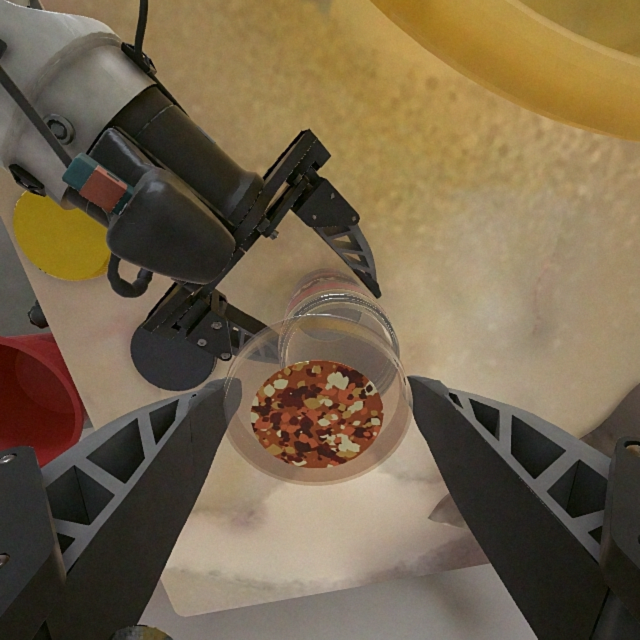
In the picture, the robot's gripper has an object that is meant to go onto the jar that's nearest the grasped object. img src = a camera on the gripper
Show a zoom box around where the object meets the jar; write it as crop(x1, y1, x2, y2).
crop(130, 220, 430, 520)
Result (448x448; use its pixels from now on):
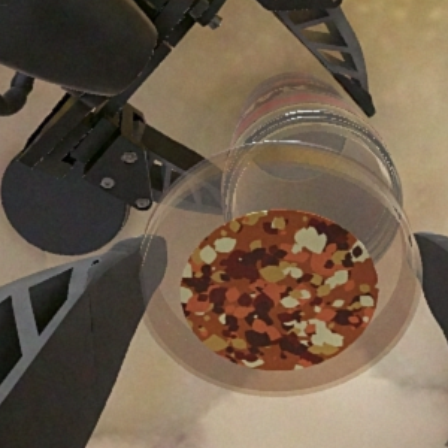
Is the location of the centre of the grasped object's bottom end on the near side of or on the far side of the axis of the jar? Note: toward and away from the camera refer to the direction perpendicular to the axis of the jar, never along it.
near side
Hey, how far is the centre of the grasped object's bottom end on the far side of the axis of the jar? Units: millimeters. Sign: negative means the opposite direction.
-4
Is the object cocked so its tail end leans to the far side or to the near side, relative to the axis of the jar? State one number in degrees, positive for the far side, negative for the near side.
7
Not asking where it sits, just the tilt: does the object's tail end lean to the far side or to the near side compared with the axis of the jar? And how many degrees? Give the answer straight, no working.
7 degrees to the far side
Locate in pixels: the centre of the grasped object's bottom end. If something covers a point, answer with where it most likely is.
[278, 263]
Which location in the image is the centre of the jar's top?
[314, 212]
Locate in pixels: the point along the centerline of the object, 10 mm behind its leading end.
[279, 290]
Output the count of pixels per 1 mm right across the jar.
3.1
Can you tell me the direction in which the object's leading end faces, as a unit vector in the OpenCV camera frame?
[-0.03, -0.38, 0.92]
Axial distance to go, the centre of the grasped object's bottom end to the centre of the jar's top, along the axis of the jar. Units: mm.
38 mm
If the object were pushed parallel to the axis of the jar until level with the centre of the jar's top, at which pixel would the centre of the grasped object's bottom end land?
[276, 204]
